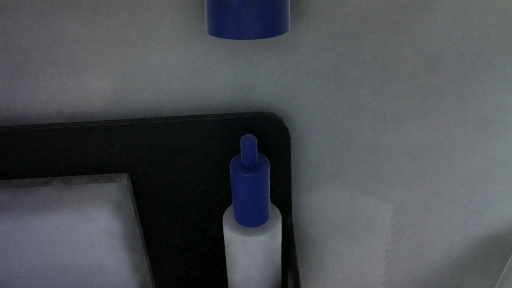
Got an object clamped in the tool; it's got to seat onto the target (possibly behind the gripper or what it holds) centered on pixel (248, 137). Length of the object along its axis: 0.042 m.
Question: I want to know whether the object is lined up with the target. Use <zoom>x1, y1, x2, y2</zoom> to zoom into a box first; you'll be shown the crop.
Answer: <zoom>120, 0, 370, 250</zoom>
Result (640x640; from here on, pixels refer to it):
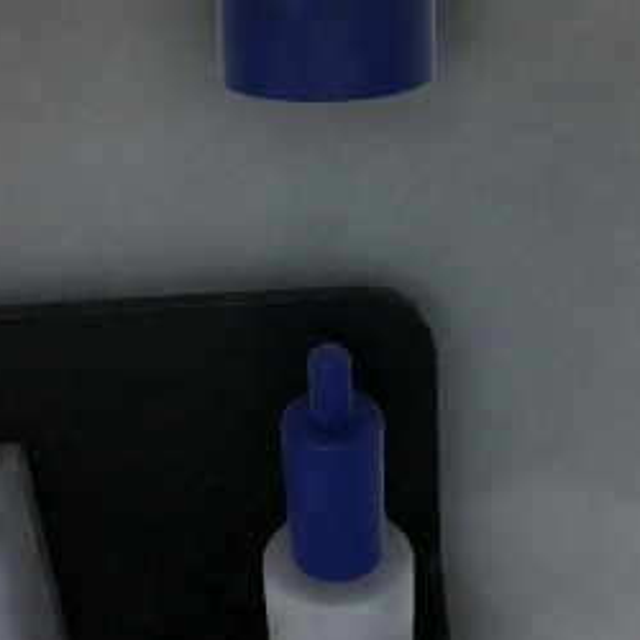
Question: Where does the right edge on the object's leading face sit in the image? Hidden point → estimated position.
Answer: (435,69)
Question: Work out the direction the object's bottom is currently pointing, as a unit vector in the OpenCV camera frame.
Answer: [0.03, 0.89, 0.46]
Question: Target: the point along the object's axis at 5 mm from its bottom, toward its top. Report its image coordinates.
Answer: (326,16)
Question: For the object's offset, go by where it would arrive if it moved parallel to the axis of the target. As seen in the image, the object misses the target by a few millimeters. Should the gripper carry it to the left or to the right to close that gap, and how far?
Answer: To the left, 1.5 mm
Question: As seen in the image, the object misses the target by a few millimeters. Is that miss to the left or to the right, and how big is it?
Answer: To the right, 1.5 mm
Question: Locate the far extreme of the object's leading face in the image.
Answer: (326,48)
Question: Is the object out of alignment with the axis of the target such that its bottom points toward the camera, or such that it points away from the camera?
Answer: Toward
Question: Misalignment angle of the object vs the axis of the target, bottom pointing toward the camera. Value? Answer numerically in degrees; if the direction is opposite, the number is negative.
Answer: +6
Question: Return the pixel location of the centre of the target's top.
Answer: (328,352)
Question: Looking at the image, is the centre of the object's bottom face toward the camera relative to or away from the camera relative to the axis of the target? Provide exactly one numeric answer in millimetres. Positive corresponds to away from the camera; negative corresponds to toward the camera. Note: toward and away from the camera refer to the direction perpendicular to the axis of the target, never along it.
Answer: -2.4
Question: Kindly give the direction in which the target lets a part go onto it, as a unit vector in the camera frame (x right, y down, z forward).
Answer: [0.04, 0.83, 0.55]
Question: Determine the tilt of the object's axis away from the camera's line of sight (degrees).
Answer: 76
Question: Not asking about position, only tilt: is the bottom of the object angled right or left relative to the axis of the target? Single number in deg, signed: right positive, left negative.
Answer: -1
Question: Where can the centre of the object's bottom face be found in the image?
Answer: (328,73)
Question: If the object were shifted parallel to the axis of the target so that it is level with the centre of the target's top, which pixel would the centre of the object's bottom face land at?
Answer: (344,364)
